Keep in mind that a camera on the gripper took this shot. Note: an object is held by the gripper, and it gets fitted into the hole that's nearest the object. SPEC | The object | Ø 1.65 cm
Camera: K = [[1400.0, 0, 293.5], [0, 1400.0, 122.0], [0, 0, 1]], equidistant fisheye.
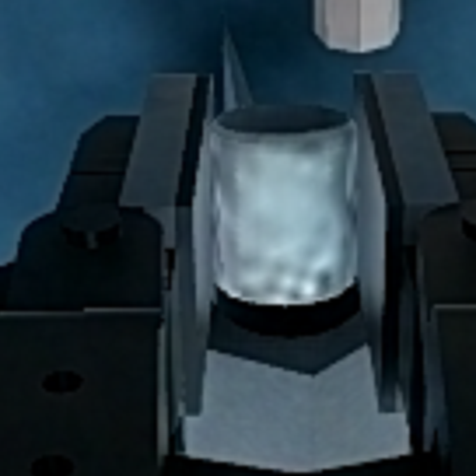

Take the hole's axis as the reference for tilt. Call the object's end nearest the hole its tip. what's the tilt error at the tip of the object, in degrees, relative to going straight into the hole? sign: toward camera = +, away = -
+21°

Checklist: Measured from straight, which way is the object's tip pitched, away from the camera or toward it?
The tip is pitched 21° toward the camera.

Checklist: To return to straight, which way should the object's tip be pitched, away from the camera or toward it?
The tip should be pitched 21° away from the camera.

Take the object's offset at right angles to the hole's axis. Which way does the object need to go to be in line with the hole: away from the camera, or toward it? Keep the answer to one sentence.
It needs to go away from the camera.
